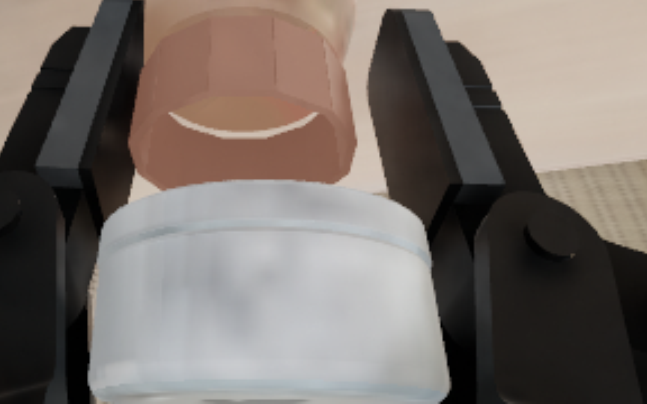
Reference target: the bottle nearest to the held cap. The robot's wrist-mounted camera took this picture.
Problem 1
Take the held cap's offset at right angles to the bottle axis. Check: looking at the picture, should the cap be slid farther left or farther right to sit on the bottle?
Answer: Farther left
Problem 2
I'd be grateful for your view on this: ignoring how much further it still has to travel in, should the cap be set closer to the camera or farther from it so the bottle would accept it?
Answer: farther
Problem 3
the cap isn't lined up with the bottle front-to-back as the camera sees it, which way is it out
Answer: forward, toward the camera
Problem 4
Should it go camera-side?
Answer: No.
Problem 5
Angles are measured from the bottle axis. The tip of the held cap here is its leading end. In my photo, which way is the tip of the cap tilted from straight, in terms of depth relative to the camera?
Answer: Toward the camera
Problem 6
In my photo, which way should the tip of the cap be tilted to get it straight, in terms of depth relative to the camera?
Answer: Away from the camera
